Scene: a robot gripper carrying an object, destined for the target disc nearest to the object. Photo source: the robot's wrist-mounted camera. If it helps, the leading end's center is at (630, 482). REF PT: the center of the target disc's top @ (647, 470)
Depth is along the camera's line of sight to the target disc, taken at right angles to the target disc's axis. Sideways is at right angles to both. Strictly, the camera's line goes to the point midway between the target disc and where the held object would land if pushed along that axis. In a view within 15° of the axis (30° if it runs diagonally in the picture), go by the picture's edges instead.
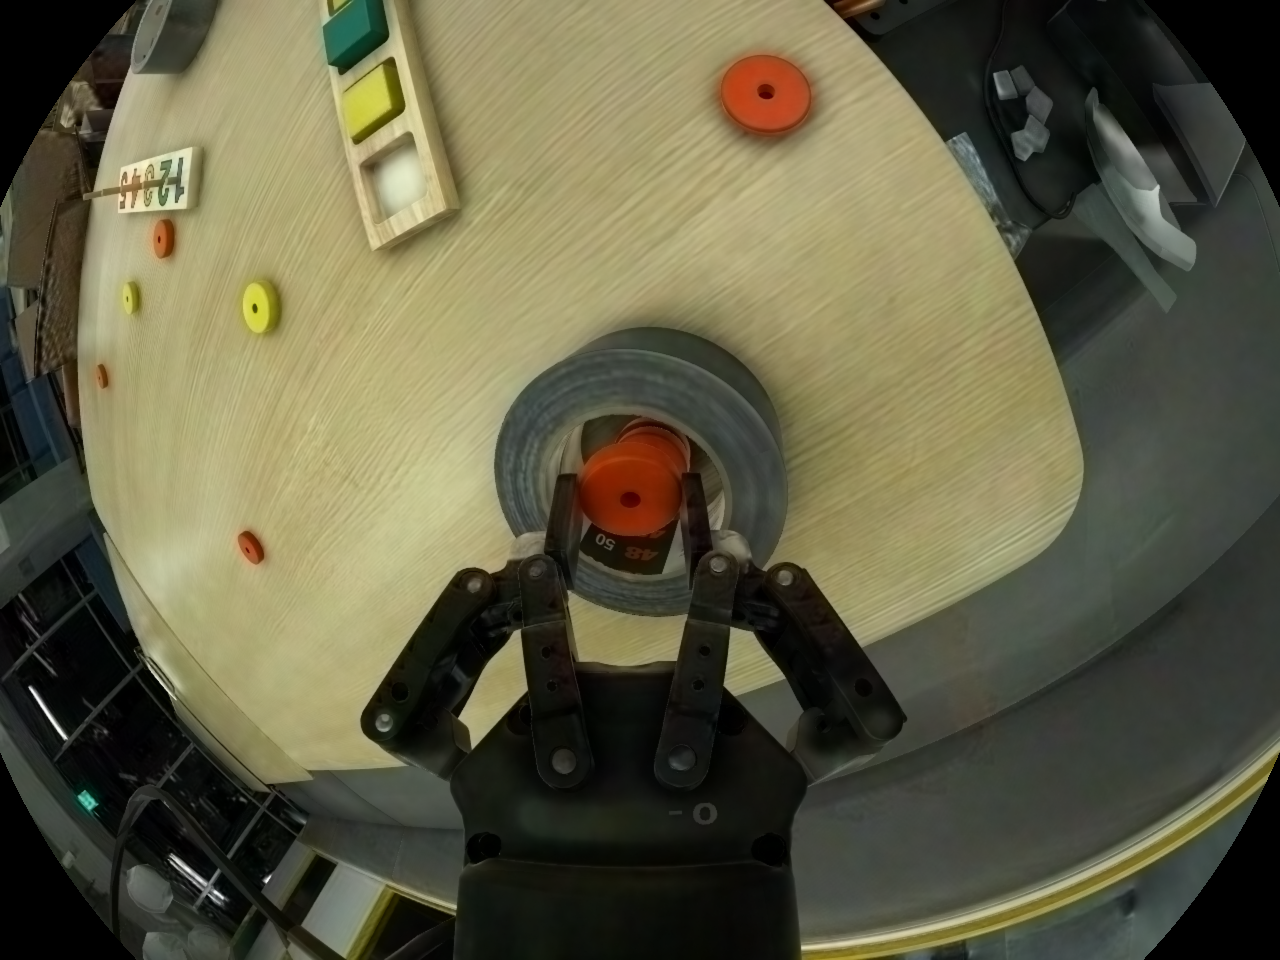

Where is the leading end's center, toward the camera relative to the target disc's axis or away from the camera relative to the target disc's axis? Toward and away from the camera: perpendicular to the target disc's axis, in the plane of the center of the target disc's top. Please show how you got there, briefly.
Leading end at (630, 482), target disc at (647, 470)
Gap along the axis ≈ 40.1 mm
Pushed straight on, it lands at (652, 441)
Its miss has a component of 27.9 px toward the camera
Scale that way ≈ 1.98 px/mm
Offset = 27.9 / 1.98 = 14.1 mm
Final answer: Toward

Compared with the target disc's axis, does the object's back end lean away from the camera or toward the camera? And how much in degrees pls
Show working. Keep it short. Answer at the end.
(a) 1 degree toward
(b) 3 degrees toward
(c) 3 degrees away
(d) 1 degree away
Leading end at (630, 482)
10 mm back along its center line: (630, 499)
If it were straight, that would be at (623, 495)
The difference has a component of 1.5 px away from the camera
At about 2.38 px/mm, that's 1.5 / 2.38 = 0.6 mm
Its back end leans asin(0.6 / 10) = 3° that way, so its leading end points toward the camera
Final answer: c

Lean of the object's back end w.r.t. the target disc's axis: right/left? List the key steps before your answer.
Leading end at (630, 482)
10 mm back along its center line: (630, 499)
If it were straight, that would be at (623, 495)
The difference has a component of 8.0 px right
At about 2.83 px/mm, that's 8.0 / 2.83 = 2.8 mm
Its back end leans asin(2.8 / 10) = 16° that way, so its leading end points left
Final answer: Right
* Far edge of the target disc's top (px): (631, 500)
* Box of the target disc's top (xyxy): [609, 433, 686, 504]
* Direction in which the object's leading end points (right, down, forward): [-0.01, -0.60, 0.80]
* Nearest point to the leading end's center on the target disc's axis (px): (625, 515)
